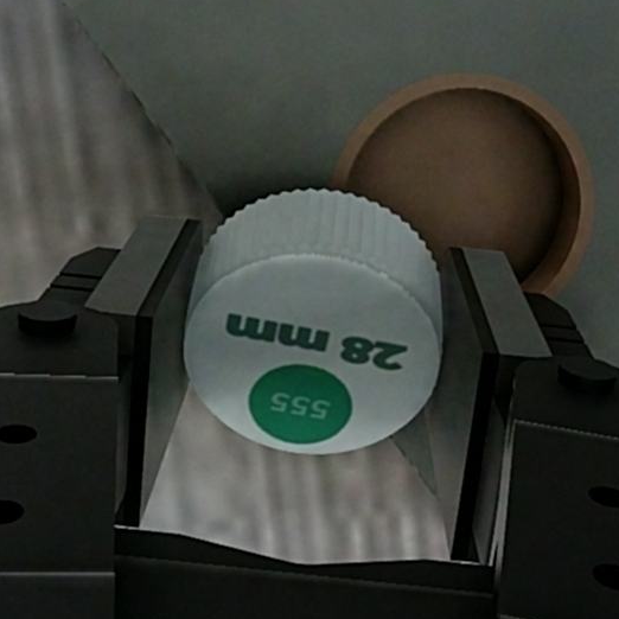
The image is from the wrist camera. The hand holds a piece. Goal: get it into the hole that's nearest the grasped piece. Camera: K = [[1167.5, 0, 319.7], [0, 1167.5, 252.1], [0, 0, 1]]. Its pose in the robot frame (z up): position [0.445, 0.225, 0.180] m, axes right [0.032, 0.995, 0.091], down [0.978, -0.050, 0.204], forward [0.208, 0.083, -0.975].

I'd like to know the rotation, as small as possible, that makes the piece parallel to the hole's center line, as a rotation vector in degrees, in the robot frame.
[-9, -21, 0]
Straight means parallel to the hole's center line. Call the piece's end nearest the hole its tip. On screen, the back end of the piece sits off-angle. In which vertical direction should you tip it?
Up
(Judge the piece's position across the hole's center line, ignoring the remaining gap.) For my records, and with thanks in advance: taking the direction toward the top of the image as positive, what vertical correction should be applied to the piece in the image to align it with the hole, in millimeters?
+9.3 mm
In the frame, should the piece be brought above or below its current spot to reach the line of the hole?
Above
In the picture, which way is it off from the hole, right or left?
left
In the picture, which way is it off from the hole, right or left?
left
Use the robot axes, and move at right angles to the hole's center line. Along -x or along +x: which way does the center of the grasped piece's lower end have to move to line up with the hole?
-x
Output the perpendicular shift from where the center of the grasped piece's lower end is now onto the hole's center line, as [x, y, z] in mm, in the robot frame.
[-8.7, 20.0, 0.0]
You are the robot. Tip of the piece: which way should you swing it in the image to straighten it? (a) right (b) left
b
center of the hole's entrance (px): (462, 210)
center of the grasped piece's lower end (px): (317, 295)
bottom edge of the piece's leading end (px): (319, 391)
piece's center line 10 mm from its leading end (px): (313, 343)
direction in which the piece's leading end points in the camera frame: [0.05, -0.54, 0.84]
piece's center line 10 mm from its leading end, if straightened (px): (325, 315)
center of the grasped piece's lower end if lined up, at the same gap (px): (474, 219)
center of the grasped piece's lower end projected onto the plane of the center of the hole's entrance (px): (312, 282)
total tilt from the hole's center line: 22°
